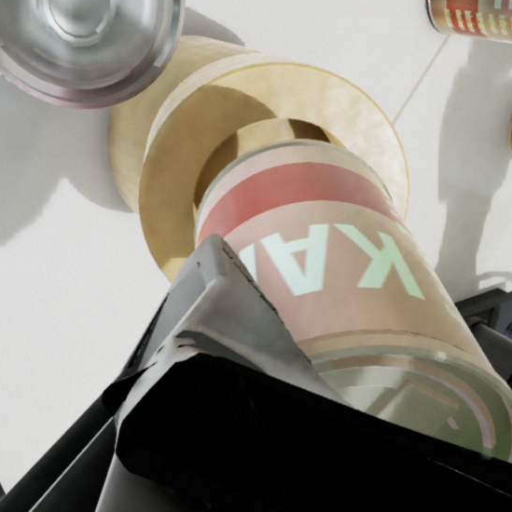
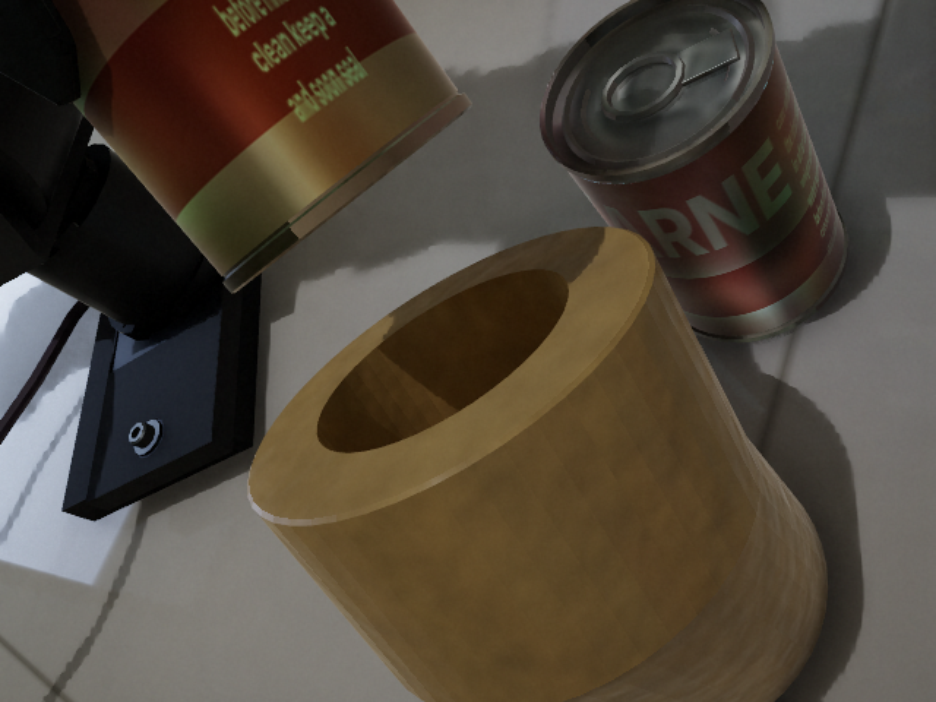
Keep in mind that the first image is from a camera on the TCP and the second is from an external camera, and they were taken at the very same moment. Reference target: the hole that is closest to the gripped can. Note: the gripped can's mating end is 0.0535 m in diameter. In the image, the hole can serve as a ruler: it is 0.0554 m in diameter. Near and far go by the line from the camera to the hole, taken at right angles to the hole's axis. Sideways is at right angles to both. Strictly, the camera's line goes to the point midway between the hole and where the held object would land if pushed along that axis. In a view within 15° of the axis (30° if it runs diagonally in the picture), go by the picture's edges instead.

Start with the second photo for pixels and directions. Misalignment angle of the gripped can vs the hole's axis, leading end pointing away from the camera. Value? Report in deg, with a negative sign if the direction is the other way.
-7.4
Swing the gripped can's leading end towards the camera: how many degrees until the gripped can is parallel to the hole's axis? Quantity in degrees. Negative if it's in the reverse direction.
-7.4
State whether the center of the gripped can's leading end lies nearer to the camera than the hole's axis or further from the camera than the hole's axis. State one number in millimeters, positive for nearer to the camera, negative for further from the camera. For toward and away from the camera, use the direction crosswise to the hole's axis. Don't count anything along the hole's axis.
-1.0
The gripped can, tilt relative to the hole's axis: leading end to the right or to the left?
Right
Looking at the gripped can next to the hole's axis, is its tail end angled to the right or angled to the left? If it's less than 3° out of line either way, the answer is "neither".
Left
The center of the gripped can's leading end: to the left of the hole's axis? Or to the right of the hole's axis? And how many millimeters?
2.3 mm right
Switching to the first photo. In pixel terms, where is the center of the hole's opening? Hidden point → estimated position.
(281, 205)
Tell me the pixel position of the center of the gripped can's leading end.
(296, 235)
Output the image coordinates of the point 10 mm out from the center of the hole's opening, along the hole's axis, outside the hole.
(287, 215)
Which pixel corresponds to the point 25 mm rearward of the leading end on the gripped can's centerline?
(308, 285)
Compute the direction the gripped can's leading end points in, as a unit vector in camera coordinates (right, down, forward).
[-0.13, -0.49, 0.86]
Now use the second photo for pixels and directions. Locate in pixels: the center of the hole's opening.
(438, 353)
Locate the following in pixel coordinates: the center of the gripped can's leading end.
(353, 200)
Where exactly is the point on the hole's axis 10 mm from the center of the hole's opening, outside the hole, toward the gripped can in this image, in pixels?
(410, 311)
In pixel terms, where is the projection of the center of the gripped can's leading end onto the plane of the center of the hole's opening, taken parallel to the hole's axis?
(447, 345)
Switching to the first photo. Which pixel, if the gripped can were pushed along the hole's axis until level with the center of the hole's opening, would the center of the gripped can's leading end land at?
(276, 200)
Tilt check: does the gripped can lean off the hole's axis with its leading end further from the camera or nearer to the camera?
Nearer
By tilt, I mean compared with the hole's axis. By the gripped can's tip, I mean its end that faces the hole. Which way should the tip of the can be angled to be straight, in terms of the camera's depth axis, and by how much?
Away from the camera, 3.5°
